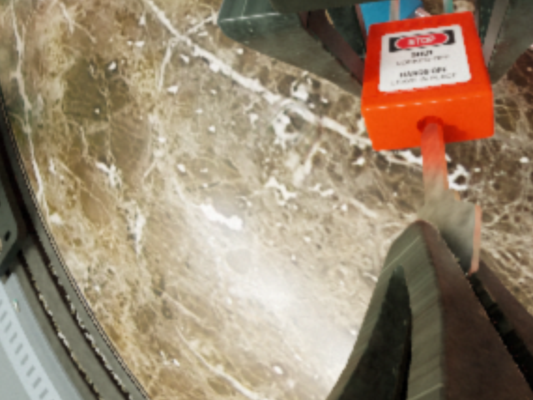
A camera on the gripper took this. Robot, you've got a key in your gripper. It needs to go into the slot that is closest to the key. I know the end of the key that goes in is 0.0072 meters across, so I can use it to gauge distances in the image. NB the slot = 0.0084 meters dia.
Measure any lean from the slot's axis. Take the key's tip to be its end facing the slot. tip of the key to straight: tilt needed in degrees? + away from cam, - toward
-6°
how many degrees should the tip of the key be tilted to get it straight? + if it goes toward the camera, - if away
+6°
